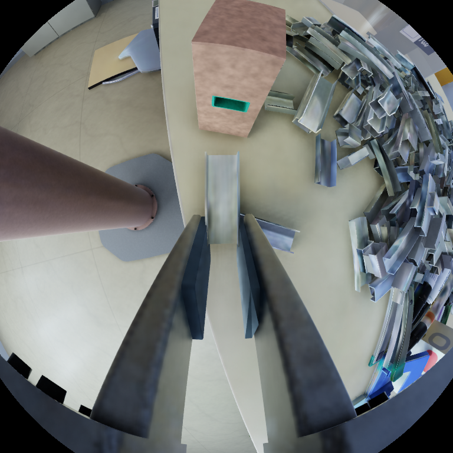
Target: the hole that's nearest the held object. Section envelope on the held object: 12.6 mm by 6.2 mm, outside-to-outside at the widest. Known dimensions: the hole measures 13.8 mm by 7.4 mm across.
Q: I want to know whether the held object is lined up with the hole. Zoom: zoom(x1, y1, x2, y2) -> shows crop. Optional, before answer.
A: zoom(70, 30, 340, 300)
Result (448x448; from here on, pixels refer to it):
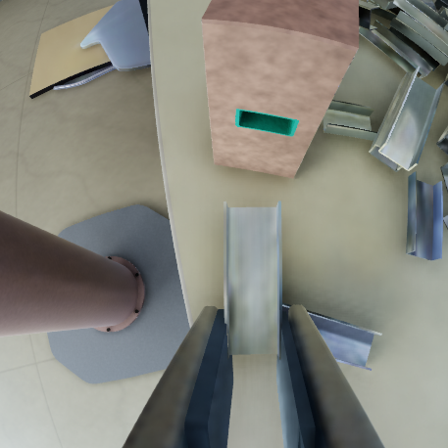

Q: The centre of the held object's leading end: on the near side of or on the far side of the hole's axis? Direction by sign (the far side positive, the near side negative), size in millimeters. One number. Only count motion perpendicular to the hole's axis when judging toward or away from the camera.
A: -0.3

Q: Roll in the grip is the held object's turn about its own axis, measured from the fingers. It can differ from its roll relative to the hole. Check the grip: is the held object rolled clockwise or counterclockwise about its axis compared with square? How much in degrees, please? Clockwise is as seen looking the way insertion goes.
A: 1 degree clockwise

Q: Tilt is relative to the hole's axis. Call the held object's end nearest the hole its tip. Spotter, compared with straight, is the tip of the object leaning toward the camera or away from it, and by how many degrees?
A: Toward the camera, 5°

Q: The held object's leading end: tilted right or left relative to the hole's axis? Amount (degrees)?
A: 10 degrees left

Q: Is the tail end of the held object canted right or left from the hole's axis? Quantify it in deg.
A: 10 degrees right

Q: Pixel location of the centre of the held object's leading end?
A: (252, 204)

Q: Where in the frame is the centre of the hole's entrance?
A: (266, 122)

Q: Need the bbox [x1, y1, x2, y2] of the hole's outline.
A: [238, 110, 295, 135]

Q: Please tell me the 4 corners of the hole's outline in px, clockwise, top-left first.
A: (239, 110), (295, 120), (290, 135), (238, 126)

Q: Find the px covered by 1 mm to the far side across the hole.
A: 2.1

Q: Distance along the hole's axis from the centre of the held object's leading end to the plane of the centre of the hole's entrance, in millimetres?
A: 23.7 mm

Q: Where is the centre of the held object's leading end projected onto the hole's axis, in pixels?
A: (249, 204)

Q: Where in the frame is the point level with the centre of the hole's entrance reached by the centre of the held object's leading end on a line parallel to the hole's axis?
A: (268, 122)

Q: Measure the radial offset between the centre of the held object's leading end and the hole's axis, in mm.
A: 0.7
